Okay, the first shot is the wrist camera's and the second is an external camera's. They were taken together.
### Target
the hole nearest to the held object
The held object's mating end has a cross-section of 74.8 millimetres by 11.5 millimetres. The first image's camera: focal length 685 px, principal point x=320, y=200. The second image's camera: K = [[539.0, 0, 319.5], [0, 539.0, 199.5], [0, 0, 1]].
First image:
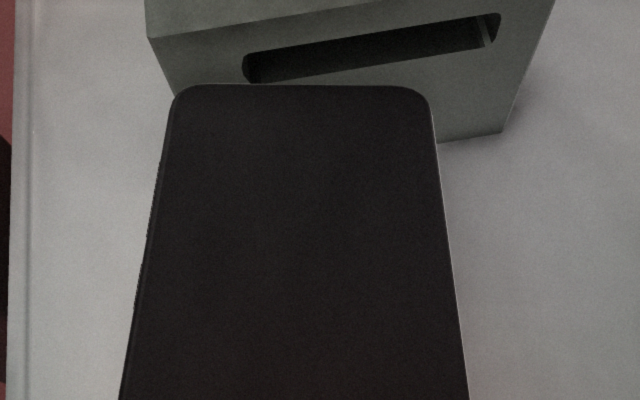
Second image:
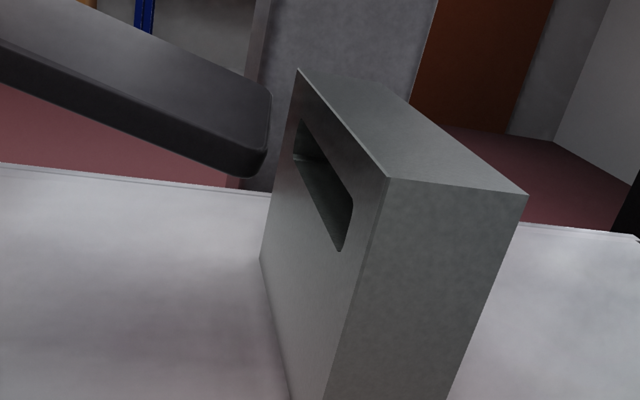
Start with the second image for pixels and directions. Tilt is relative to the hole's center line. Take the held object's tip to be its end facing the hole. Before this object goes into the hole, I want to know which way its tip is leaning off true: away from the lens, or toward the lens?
Toward the lens
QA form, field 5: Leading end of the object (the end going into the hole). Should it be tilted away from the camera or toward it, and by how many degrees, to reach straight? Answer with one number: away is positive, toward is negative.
3°
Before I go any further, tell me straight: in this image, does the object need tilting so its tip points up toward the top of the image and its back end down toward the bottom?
Yes
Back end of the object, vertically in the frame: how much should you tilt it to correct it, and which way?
15°, down
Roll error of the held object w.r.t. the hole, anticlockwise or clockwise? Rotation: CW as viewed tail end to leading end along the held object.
clockwise
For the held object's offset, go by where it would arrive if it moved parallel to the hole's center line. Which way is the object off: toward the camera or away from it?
Away from the camera, 20.9 mm.
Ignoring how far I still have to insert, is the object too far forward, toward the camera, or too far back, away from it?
It's too far back.
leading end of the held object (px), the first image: x=300, y=94
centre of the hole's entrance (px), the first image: x=370, y=50
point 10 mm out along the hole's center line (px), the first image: x=377, y=77
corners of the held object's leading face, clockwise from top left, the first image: x=188, y=80, x=412, y=82, x=408, y=107, x=192, y=105
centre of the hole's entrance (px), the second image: x=316, y=174
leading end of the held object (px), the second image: x=267, y=131
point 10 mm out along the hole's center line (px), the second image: x=288, y=170
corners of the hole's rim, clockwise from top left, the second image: x=299, y=115, x=355, y=202, x=340, y=257, x=291, y=155
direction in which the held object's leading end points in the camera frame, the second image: [0.90, 0.37, 0.24]
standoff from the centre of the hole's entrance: 14.8 mm
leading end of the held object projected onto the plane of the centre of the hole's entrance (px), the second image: x=306, y=137
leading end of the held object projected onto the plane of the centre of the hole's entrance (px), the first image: x=293, y=53
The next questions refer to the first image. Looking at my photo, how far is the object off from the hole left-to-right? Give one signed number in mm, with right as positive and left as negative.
-23.3 mm
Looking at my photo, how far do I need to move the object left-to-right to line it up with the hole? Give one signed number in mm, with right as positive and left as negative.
+23.3 mm
